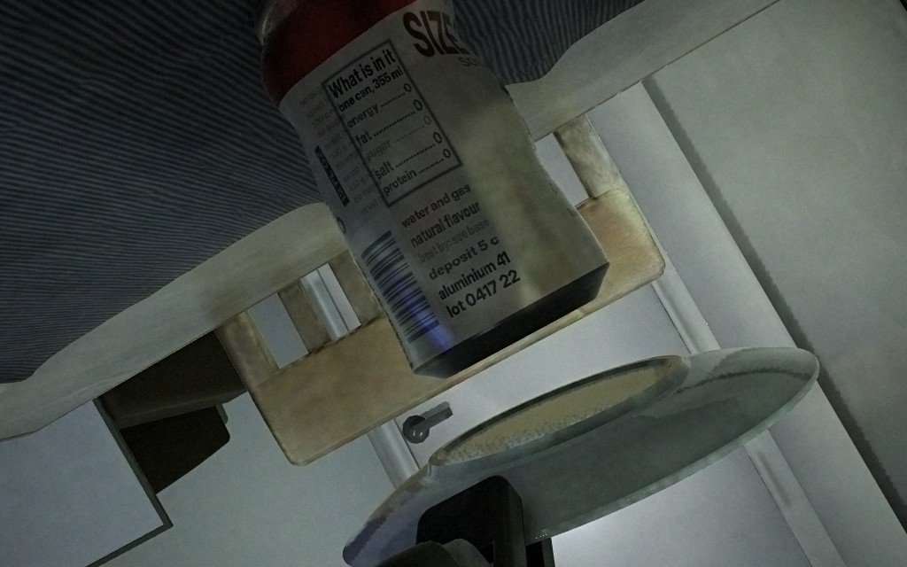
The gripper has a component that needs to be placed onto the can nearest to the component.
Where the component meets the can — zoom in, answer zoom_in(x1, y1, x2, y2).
zoom_in(280, 90, 740, 550)
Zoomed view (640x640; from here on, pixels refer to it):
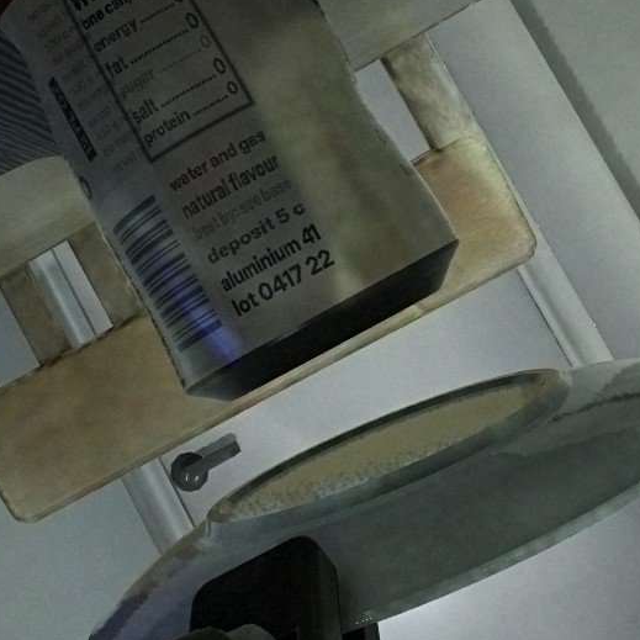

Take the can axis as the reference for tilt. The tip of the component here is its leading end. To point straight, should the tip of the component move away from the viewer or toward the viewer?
away

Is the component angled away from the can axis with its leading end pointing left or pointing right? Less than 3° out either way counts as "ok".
right

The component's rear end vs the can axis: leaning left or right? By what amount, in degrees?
5° left

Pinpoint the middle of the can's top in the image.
[329, 348]

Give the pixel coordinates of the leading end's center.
[379, 441]

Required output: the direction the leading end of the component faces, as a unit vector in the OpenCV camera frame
[-0.39, -0.92, 0.06]

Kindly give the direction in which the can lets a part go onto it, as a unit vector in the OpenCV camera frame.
[-0.47, -0.88, 0.10]

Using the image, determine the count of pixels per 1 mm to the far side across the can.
0.0

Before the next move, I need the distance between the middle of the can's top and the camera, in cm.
22.2 cm

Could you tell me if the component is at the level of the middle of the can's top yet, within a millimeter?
no

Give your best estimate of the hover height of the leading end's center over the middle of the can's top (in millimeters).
21.7

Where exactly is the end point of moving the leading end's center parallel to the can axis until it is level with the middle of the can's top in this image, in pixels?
[329, 348]
